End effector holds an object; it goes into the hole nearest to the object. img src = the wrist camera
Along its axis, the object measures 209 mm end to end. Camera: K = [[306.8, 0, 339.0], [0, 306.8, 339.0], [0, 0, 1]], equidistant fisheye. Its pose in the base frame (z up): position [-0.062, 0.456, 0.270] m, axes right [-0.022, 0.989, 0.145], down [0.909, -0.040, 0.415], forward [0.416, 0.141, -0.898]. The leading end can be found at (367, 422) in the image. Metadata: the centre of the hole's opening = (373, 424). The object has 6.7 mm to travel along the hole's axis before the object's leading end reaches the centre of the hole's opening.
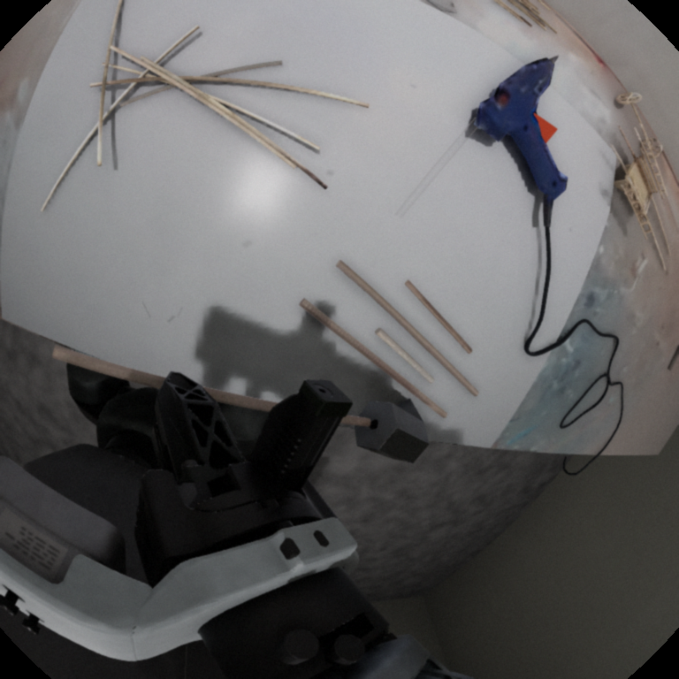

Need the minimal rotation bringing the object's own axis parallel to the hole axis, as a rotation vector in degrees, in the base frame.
[2, -6, -11]

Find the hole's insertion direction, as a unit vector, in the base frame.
[0.66, 0.72, -0.23]

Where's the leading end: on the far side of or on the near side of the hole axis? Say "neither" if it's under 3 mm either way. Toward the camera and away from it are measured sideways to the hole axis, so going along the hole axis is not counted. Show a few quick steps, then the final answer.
Leading end at (367, 422), hole at (373, 424)
Gap along the axis ≈ 6.7 mm
Pushed straight in, it lands at (373, 424)
Its miss has a component of 0.6 px to the far side
Scale that way ≈ 0.97 px/mm
Offset = 0.6 / 0.97 = 0.6 mm
Final answer: neither

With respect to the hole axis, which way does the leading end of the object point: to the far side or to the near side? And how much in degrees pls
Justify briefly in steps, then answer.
Leading end at (367, 422)
50 mm back along its center line: (314, 414)
If it were straight, that would be at (321, 399)
The difference has a component of 0.9 px to the far side
At about 0.96 px/mm, that's 0.9 / 0.96 = 0.9 mm
Its tail end leans asin(0.9 / 50) = 1° that way, so its leading end points to the near side
Final answer: near side, 1°

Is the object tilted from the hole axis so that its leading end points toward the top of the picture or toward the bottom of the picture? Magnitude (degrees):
up, 13°

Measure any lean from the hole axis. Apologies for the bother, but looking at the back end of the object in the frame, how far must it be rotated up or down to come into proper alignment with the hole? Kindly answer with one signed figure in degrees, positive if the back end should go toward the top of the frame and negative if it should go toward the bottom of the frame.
+13°

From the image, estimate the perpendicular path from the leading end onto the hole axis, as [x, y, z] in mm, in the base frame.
[-0.5, 0.6, 0.3]

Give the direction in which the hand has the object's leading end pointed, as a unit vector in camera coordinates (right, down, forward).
[0.76, 0.27, 0.60]

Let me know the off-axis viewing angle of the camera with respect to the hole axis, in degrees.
41°

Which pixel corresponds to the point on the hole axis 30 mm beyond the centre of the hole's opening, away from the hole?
(349, 412)

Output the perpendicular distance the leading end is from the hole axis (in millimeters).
0.8 mm
